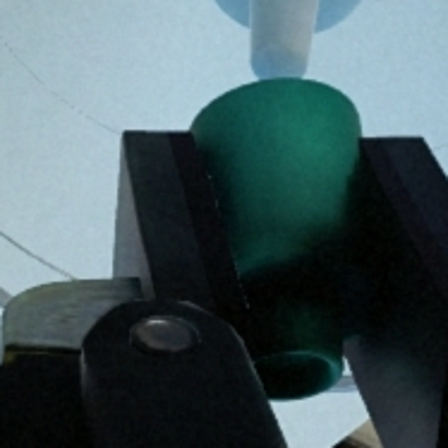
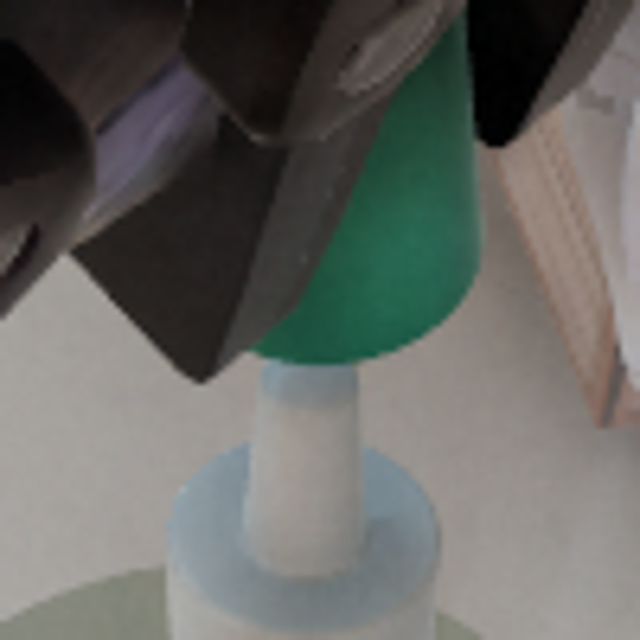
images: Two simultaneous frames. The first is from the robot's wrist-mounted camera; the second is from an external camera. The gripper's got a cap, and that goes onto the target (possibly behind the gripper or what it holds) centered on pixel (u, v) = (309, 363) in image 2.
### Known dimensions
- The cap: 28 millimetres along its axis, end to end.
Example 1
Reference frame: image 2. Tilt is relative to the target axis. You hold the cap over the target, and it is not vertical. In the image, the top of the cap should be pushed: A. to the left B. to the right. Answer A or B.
B
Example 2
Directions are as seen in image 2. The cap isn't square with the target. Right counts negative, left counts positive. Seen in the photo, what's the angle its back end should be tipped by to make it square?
-11°
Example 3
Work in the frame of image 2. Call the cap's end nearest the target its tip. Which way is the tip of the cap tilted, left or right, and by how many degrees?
Right, 11 degrees
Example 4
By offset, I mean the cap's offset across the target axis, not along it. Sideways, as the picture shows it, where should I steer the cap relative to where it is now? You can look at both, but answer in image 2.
Further left
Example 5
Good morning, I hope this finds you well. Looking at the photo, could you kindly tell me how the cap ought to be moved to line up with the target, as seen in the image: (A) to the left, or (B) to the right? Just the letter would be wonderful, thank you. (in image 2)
A
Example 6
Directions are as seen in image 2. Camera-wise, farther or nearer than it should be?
Nearer
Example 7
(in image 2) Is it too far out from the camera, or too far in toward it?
Too far in toward the camera, 1 mm.
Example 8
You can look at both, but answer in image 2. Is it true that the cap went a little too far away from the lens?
No
